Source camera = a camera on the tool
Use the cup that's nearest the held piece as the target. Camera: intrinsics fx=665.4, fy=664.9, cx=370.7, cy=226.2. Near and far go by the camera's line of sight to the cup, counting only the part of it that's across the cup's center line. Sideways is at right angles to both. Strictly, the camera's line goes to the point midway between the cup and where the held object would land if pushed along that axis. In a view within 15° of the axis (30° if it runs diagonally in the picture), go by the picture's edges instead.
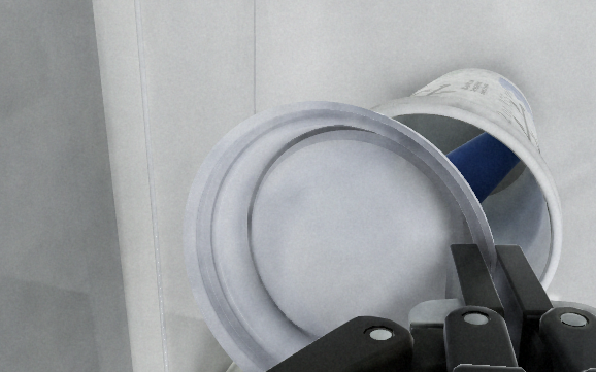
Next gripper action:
Tilt the held piece's tail end 7 deg right and 4 deg away from the camera, pivoting on its leading end. Move the held piece 17.4 mm right and 3.7 mm away from the camera. Then guide it straight in.
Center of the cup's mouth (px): (426, 232)
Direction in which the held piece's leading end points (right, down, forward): [0.34, -0.30, 0.89]
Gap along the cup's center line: 36.7 mm
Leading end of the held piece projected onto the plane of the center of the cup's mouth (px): (386, 200)
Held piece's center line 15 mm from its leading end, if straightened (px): (340, 272)
